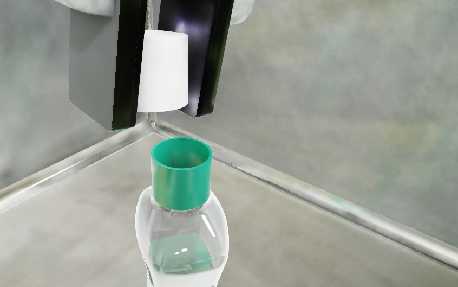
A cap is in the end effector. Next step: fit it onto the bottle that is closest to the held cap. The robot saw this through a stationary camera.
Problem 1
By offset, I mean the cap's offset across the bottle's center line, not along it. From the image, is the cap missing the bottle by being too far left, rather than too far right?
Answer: Yes
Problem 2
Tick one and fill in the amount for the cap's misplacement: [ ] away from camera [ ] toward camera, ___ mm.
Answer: Toward camera, 8 mm
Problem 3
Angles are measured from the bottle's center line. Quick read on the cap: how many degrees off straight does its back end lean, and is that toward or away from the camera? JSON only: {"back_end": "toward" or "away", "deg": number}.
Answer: {"back_end": "away", "deg": 12}
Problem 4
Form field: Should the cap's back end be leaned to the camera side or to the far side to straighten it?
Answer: The back end should be leaned 12° to the camera side.
